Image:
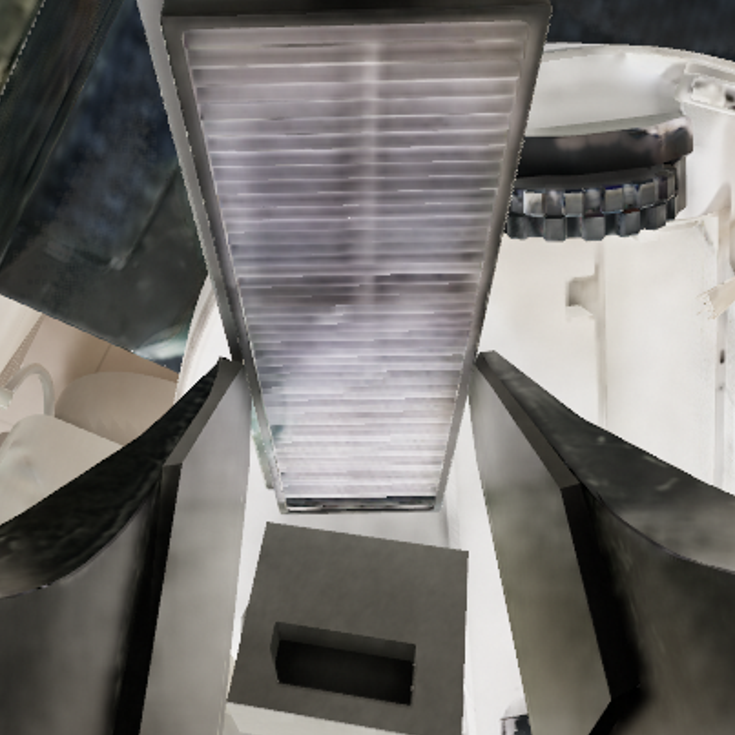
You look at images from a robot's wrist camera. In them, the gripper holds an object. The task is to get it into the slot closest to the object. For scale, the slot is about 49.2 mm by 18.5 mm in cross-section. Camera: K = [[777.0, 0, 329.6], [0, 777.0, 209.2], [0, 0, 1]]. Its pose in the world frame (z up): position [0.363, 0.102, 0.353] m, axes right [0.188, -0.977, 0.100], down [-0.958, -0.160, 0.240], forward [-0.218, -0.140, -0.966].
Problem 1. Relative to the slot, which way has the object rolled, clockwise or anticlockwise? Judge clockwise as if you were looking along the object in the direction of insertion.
anticlockwise

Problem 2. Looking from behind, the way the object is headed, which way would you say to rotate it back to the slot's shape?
Clockwise.

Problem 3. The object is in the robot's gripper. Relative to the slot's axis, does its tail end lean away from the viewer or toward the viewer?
toward

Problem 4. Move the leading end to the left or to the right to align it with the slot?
left

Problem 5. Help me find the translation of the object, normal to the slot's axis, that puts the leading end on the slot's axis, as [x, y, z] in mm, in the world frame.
[-6.8, 5.3, 8.7]

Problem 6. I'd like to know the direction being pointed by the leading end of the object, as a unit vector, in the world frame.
[-0.78, -0.24, -0.58]

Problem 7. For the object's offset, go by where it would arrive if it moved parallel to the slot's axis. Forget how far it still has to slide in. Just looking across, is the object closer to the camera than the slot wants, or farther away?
farther away

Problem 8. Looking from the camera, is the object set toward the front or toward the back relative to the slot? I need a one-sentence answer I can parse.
It is set toward the back.

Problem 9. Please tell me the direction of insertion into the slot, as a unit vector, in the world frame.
[-0.83, -0.25, -0.50]
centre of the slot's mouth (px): [340, 662]
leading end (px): [351, 488]
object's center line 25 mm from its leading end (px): [350, 448]
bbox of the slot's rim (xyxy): [271, 623, 414, 704]
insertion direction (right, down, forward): [0.04, 0.71, 0.70]
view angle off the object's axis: 21°
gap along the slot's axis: 10.31 cm
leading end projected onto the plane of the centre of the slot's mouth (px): [356, 626]
